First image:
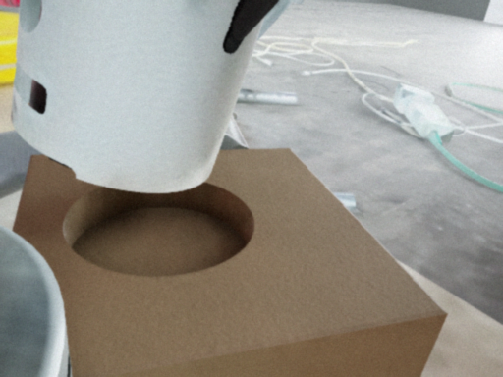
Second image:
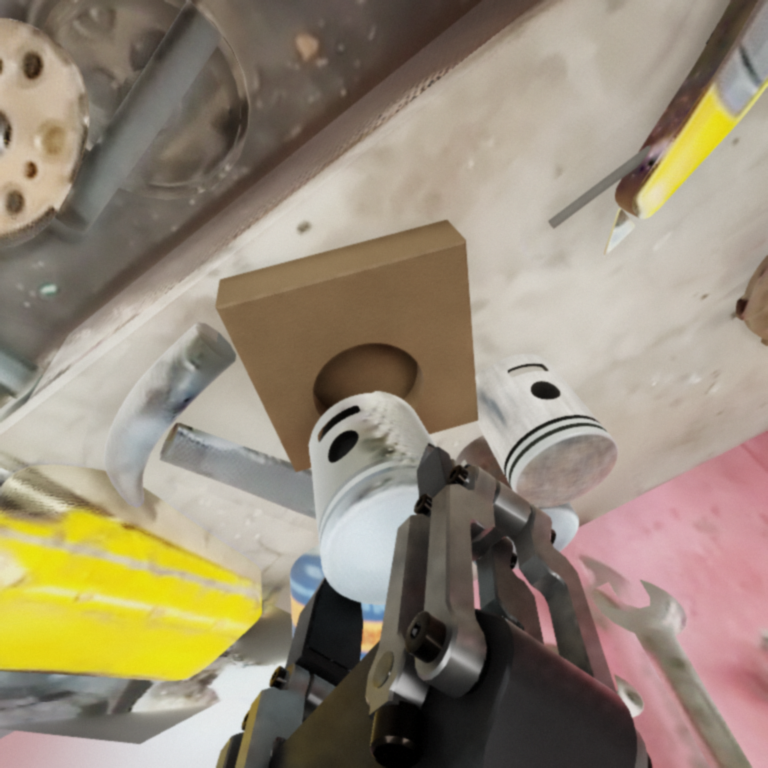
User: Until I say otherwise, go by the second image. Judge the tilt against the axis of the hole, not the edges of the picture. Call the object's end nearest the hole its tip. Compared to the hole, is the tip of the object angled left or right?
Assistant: Left.
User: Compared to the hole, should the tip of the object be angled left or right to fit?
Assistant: Right.
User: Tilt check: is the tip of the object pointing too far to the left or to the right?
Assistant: left
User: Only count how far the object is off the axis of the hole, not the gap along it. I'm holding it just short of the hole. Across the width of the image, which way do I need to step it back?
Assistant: To the right.
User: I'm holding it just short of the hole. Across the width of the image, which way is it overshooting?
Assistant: To the left.
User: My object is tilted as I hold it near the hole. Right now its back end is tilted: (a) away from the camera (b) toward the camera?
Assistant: b
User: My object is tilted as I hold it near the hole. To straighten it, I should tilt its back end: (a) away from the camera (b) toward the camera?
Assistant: a
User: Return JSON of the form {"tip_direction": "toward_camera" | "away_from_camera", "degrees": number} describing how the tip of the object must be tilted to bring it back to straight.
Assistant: {"tip_direction": "toward_camera", "degrees": 11.3}
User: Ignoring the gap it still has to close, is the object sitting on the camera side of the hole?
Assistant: No
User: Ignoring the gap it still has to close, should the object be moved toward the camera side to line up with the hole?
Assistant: Yes
